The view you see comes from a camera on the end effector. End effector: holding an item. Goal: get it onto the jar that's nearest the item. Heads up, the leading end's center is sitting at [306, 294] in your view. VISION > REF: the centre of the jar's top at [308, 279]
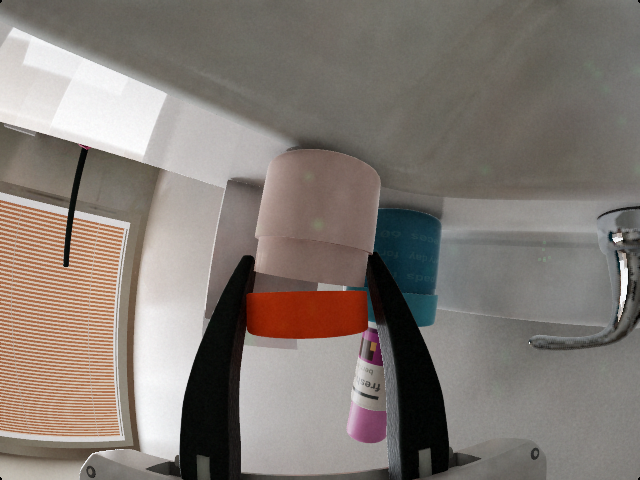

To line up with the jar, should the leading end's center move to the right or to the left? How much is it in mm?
Left, 0.1 mm
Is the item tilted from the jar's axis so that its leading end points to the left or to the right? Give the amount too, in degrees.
Left, 10°
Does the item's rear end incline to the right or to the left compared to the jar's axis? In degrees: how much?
Right, 10°
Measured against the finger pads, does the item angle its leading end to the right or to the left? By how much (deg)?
0°
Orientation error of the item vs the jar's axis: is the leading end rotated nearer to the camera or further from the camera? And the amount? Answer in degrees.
Further, 7°
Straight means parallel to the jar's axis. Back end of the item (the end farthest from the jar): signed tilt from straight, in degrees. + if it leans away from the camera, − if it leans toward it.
-7°
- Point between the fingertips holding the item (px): [306, 267]
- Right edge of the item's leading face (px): [365, 291]
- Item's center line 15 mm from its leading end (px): [307, 326]
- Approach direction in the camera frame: [0.15, -0.98, 0.11]
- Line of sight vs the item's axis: 88°
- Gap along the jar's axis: 7.0 mm
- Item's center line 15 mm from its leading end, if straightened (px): [302, 325]
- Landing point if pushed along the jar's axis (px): [308, 279]
